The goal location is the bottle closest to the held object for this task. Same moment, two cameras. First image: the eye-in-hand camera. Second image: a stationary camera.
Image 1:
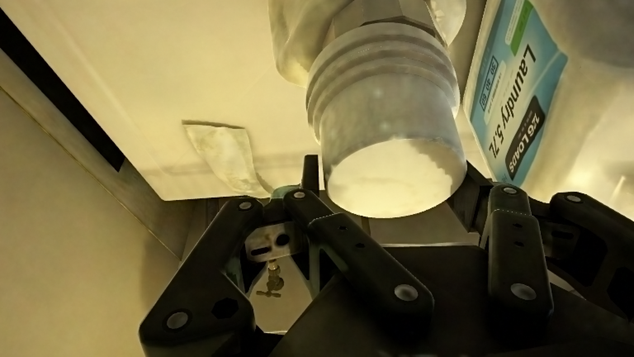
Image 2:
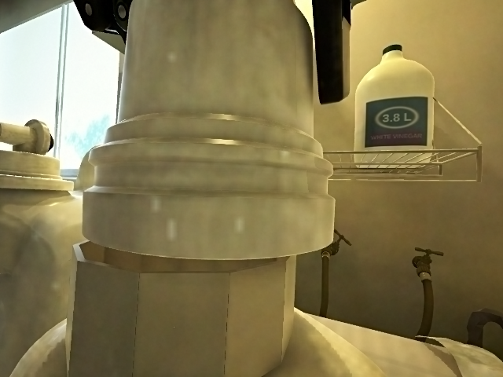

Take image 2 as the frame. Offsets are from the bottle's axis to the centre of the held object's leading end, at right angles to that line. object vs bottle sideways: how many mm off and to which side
6 mm, right
